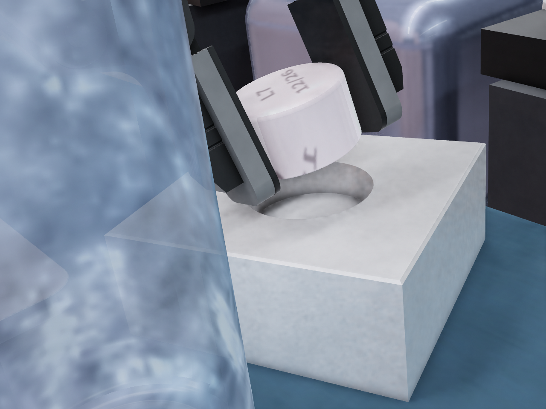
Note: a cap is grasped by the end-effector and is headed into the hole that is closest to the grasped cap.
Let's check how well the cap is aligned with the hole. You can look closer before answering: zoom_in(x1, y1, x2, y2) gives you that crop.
zoom_in(170, 80, 450, 360)
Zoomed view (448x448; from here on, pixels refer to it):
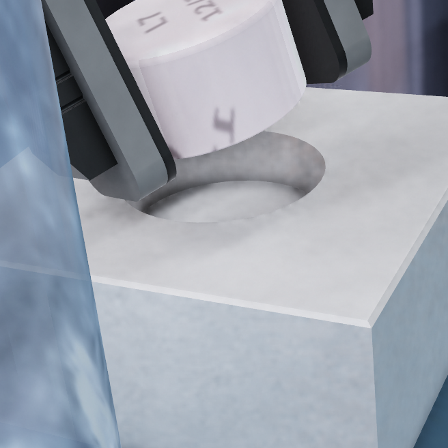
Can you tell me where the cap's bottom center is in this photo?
(210,109)
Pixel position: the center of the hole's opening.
(221,172)
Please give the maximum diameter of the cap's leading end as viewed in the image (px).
199
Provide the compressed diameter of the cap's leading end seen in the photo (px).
79
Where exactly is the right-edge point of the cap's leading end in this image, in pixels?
(306,79)
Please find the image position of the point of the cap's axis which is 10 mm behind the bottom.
(191,54)
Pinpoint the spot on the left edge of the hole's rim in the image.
(119,184)
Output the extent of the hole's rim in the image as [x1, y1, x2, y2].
[119, 130, 325, 222]
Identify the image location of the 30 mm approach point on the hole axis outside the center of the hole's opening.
(202,3)
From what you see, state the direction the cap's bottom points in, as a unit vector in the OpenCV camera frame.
[0.32, 0.83, 0.45]
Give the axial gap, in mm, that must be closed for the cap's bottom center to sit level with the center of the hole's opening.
13.6 mm
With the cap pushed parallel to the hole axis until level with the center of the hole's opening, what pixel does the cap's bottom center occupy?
(219,183)
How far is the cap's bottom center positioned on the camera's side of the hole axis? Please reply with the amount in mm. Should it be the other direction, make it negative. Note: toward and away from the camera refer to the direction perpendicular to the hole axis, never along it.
4.1
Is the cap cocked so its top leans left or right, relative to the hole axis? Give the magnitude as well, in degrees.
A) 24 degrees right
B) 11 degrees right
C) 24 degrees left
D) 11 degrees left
D
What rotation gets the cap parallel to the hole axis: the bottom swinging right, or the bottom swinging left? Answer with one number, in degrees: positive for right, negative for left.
-11
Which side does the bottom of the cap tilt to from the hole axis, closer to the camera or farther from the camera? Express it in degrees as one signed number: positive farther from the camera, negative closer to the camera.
1
